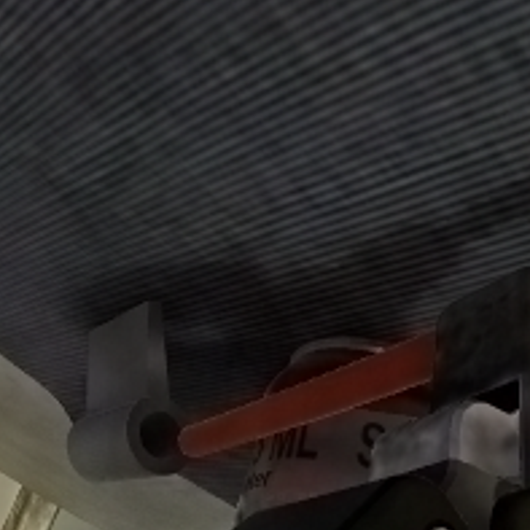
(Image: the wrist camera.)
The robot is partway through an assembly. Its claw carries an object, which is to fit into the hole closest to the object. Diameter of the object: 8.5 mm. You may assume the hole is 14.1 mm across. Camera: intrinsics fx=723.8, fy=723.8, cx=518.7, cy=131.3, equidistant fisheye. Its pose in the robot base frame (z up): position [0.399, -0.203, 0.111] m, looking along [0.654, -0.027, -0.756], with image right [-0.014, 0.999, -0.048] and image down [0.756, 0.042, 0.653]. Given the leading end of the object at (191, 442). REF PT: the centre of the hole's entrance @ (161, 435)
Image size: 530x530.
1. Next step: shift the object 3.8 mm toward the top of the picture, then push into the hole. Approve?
No. Swing the object's tail end 3° toward the bottom of the picture and 3° to the far side, pivoting on its leading end. Then make that move, and slide it straight in.
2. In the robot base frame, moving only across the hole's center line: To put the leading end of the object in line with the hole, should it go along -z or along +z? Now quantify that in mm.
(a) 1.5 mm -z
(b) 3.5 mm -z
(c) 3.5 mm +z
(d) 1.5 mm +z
b
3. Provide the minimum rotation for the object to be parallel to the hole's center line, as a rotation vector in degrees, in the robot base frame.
[0, 0, -4]
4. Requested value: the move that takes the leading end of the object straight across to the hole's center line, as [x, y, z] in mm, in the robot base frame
[-1.3, -0.9, -3.5]
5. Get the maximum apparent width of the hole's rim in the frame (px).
50 px
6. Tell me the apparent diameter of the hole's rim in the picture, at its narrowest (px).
40 px
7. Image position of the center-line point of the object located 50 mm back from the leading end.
(299, 405)
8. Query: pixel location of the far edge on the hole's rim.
(180, 430)
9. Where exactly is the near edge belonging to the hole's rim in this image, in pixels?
(140, 439)
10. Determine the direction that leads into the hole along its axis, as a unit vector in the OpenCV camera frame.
[-0.82, 0.41, 0.40]
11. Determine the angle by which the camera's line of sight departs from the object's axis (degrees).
30°
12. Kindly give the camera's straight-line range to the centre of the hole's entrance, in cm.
21.8 cm
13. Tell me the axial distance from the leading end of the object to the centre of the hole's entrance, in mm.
16.3 mm
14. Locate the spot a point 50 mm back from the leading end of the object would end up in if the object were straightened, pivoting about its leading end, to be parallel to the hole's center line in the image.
(311, 413)
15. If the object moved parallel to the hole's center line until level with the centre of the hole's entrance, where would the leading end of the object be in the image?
(162, 448)
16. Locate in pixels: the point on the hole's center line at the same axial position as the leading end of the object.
(190, 428)
